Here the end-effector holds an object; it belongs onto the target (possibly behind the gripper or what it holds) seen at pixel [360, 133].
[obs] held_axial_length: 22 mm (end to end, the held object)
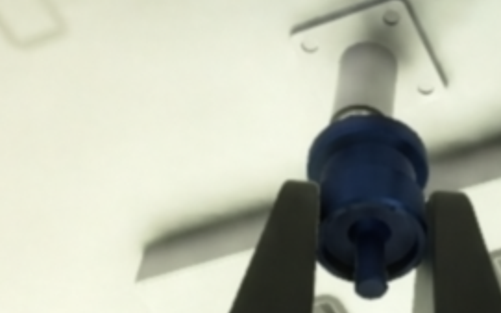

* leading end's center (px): [367, 159]
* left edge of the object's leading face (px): [307, 155]
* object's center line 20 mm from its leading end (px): [370, 277]
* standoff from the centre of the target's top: 12.7 mm
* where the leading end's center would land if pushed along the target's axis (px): [374, 97]
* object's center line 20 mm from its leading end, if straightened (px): [353, 277]
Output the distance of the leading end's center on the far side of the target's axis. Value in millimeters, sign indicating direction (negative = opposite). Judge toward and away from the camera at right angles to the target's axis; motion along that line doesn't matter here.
-6.1
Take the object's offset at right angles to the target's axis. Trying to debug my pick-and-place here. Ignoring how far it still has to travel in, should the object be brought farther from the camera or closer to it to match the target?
Farther
